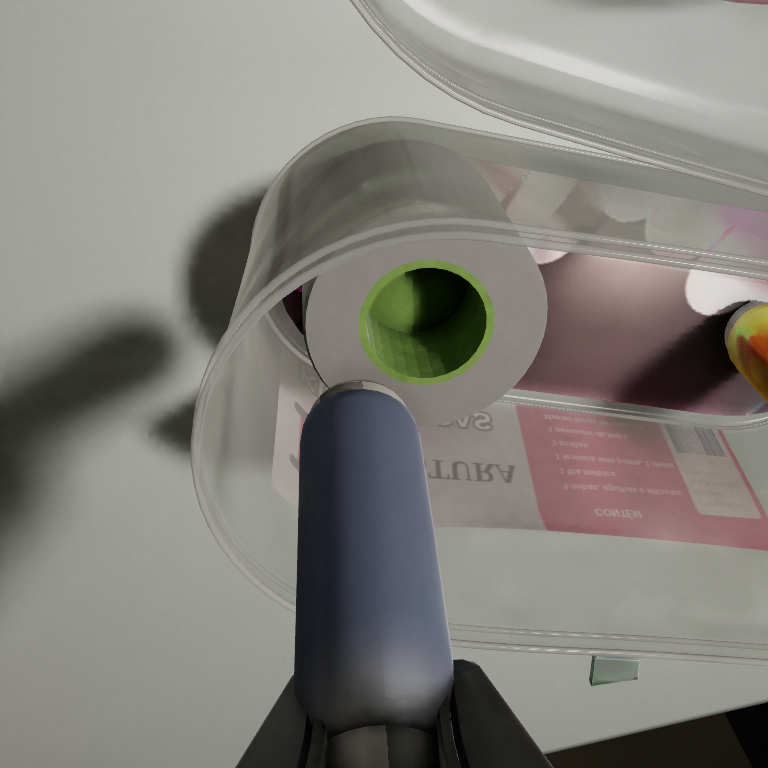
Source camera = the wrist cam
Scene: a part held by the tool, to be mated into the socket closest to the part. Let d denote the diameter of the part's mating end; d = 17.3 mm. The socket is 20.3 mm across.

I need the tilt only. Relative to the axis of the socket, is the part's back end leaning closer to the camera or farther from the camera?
Farther

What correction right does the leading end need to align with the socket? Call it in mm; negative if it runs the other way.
13.2

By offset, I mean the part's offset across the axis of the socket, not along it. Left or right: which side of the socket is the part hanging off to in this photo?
left

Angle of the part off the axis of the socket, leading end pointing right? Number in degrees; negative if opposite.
1

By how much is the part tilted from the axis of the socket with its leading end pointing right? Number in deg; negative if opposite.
1

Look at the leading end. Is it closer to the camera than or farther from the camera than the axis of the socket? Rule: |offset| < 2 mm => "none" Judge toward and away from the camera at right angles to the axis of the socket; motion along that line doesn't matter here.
none

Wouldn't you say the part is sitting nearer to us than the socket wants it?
No
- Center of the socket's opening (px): (426, 324)
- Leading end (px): (358, 419)
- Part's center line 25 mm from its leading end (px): (370, 542)
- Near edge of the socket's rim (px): (417, 268)
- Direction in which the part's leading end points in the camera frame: [-0.08, -0.56, 0.82]
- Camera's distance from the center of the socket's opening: 14.6 cm
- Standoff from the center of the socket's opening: 21.9 mm
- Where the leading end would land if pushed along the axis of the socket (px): (350, 348)
